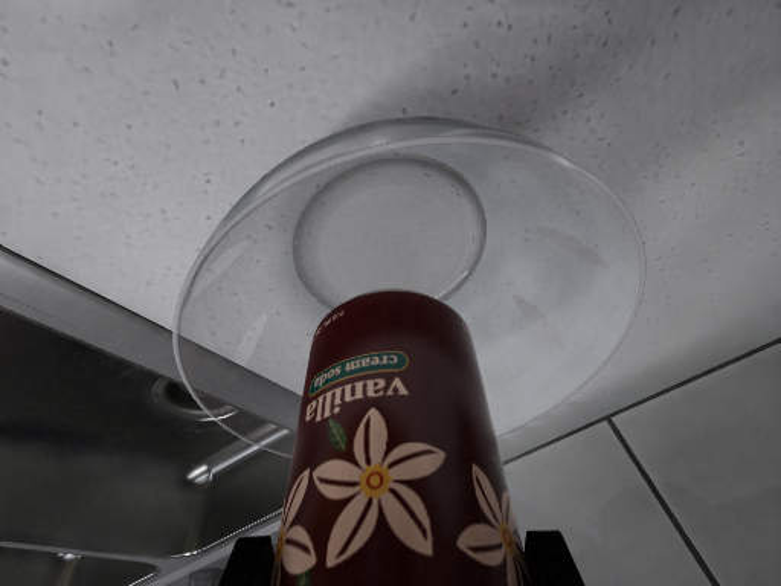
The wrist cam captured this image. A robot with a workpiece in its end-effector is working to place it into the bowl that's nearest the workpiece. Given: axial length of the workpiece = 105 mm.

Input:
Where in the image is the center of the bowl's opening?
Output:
(422, 363)

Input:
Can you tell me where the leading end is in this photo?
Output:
(391, 332)

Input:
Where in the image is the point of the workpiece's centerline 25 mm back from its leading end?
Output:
(393, 390)

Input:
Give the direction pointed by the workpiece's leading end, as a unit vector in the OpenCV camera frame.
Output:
[-0.02, -0.67, 0.74]

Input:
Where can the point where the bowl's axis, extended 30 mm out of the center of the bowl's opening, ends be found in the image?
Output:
(438, 424)

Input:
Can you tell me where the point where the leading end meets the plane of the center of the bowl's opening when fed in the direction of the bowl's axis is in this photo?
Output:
(389, 320)

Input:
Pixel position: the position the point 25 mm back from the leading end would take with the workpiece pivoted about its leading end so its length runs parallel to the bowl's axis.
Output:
(403, 388)

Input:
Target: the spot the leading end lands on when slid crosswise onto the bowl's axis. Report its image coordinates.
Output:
(425, 375)

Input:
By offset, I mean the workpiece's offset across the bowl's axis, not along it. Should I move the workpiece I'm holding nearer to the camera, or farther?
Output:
I should move it farther.

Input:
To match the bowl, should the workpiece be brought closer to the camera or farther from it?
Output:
Farther
